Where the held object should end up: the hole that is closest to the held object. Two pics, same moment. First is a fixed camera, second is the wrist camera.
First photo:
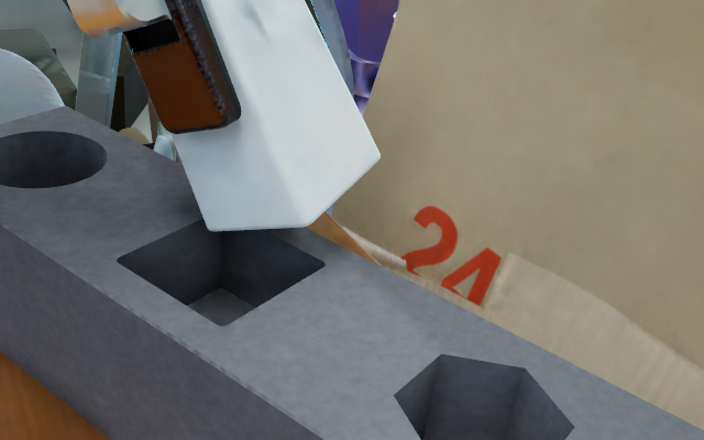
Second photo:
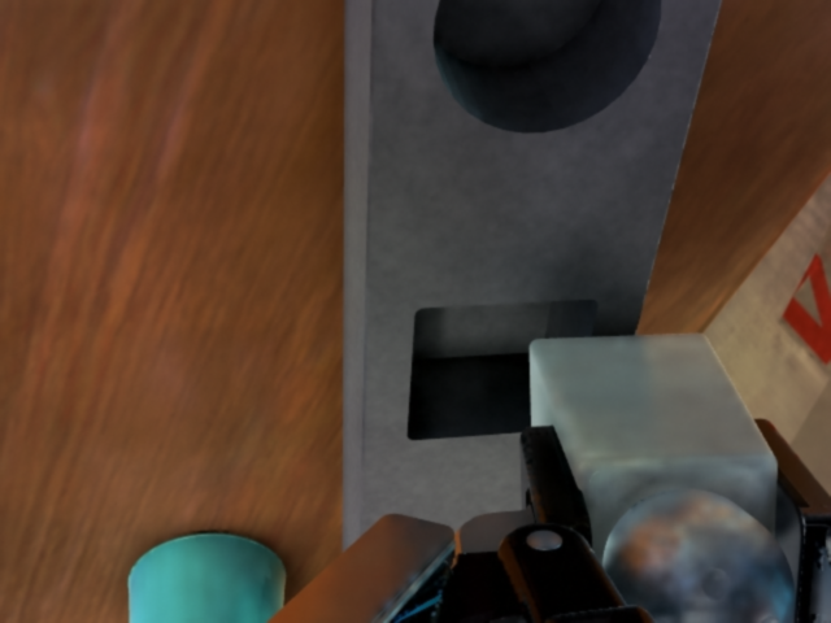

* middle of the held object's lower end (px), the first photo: [296, 195]
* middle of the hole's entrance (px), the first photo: [223, 262]
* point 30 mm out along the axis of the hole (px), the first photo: [227, 153]
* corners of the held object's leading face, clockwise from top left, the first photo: [207, 233], [285, 168], [384, 157], [308, 228]
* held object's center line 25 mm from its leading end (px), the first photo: [257, 107]
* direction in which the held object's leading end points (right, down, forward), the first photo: [0.35, 0.85, 0.38]
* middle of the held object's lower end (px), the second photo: [617, 417]
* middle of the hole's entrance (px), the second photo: [498, 373]
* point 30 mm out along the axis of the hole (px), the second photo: [532, 483]
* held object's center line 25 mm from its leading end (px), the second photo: [639, 466]
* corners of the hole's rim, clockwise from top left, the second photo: [415, 308], [599, 298], [571, 429], [406, 440]
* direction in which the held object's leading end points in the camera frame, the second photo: [0.05, -0.24, 0.97]
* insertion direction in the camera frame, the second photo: [-0.14, -0.63, 0.76]
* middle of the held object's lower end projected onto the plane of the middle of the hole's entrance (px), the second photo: [599, 377]
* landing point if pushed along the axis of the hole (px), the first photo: [292, 234]
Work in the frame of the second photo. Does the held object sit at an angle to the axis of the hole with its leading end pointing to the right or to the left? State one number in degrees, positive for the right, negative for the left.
1
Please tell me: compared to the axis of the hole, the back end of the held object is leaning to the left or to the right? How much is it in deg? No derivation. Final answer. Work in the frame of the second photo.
1° left
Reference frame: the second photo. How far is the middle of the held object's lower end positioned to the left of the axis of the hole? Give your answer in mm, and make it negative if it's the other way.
-20
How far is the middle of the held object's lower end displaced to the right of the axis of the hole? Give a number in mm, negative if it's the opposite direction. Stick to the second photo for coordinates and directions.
20
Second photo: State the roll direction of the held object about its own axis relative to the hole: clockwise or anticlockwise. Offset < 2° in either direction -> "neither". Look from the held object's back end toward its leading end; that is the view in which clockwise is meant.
anticlockwise
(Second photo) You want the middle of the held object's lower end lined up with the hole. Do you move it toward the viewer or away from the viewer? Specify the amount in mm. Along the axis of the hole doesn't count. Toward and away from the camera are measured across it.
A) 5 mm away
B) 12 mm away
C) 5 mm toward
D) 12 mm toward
D
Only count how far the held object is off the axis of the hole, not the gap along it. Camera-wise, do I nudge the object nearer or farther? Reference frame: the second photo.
nearer
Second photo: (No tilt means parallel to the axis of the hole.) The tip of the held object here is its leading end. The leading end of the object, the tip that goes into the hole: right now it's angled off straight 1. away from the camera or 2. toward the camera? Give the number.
1
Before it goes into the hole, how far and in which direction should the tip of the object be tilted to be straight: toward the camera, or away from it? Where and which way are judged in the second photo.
28° toward the camera
